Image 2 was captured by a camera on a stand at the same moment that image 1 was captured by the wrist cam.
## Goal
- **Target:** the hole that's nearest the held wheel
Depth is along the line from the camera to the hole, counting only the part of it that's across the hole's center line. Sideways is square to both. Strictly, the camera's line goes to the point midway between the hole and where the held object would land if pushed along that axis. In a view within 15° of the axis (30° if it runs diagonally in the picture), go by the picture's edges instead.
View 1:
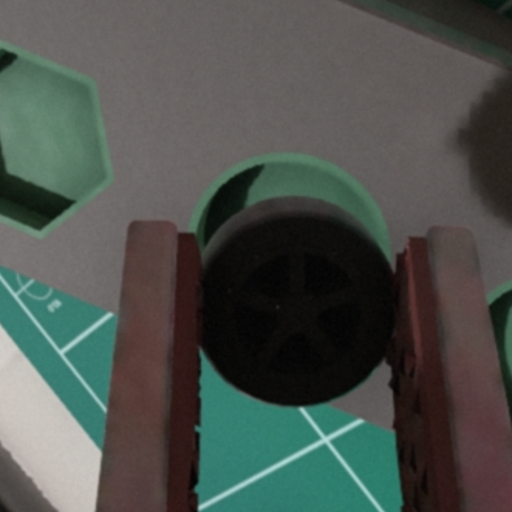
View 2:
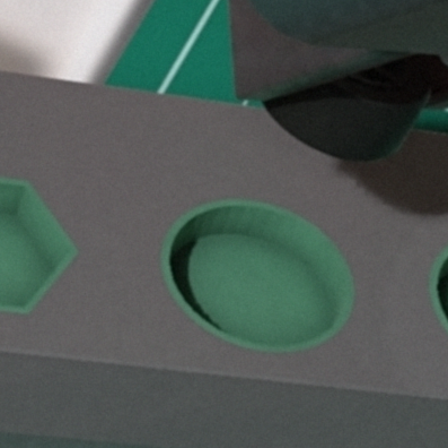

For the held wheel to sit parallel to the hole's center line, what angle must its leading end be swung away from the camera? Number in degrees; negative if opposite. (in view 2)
10

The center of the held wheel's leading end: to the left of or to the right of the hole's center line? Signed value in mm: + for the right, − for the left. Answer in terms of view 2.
0.5

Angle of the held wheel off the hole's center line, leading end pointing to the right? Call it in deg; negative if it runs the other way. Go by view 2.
-6

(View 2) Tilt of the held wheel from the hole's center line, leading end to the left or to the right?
Left

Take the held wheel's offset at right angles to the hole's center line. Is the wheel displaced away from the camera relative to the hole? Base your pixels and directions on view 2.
Yes

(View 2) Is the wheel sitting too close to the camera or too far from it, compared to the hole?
Too far
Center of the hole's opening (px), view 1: [287, 253]
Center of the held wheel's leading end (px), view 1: [291, 289]
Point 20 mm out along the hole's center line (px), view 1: [267, 294]
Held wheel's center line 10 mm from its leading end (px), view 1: [296, 311]
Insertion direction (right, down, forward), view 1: [0.16, -0.30, 0.94]
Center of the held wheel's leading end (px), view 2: [327, 109]
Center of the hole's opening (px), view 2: [258, 273]
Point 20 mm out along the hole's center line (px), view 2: [293, 186]
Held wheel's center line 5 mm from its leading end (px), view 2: [341, 83]
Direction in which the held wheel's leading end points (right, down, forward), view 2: [-0.40, 0.69, 0.60]
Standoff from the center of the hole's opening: 30.8 mm
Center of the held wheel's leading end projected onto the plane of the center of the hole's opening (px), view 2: [272, 247]
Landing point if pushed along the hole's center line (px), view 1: [318, 226]
